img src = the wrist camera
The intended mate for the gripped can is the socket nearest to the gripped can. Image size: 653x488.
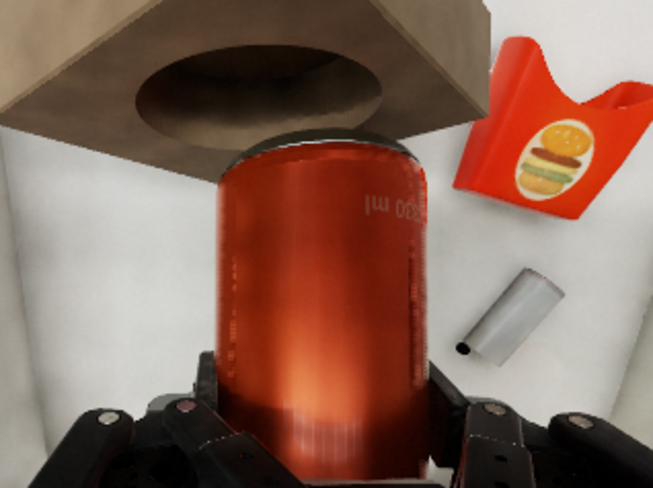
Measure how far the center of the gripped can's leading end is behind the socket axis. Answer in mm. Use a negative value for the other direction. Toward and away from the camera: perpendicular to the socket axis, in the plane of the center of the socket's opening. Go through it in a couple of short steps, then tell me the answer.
Leading end at [316, 163], socket at [256, 110]
Gap along the axis ≈ 8.0 mm
Pushed straight in, it lands at [316, 138]
Its miss has a component of 30.7 px away from the viewer
Scale that way ≈ 1.27 px/mm
Offset = 30.7 / 1.27 = 24.2 mm
Answer: +24.2
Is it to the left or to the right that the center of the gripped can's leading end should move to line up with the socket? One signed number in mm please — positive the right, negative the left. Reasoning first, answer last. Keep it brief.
Leading end at [316, 163], socket at [256, 110]
Gap along the axis ≈ 8.0 mm
Pushed straight in, it lands at [316, 138]
Its miss has a component of 59.8 px to the right
Scale that way ≈ 3.36 px/mm
Offset = 59.8 / 3.36 = 17.8 mm
Answer: -17.8
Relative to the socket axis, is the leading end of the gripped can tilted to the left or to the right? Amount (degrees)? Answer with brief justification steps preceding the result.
Leading end at [316, 163]
50 mm back along its center line: [317, 317]
If it were straight, that would be at [316, 317]
The difference has a component of 0.1 px to the left
At about 3.12 px/mm, that's 0.1 / 3.12 = 0.0 mm
Its tail end leans asin(0.0 / 50) = 0° that way
Answer: 0°
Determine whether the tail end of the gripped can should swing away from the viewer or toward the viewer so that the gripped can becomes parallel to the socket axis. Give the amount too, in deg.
away, 4°
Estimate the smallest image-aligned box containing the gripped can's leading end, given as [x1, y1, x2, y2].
[232, 124, 406, 190]
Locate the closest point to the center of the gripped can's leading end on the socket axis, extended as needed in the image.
[257, 140]
